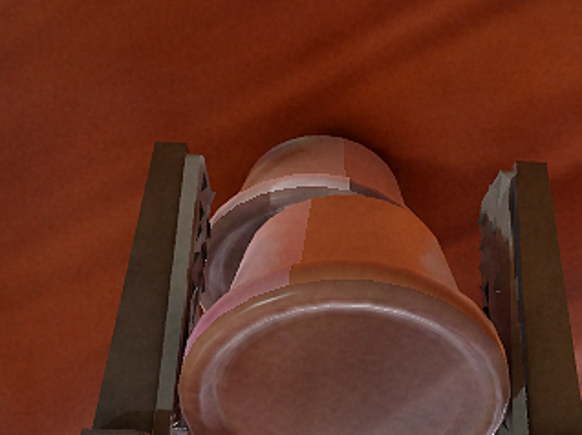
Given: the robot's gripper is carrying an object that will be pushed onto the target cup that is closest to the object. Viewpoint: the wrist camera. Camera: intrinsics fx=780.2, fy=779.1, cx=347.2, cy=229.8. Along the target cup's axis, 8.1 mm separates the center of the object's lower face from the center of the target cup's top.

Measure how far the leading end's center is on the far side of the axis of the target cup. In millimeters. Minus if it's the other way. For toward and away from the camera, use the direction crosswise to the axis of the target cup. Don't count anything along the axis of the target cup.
-11.4

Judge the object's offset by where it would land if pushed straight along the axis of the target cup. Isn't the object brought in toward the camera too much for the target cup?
Yes

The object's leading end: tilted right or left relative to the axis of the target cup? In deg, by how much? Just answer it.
Left, 1.1°

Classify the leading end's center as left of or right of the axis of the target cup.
Right

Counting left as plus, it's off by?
-4.3 mm
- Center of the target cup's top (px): (315, 290)
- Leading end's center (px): (344, 272)
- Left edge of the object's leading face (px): (242, 269)
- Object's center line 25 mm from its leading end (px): (344, 404)
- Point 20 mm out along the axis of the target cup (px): (309, 383)
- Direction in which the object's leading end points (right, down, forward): [0.00, -0.61, 0.79]
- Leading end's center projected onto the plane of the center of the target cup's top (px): (345, 238)
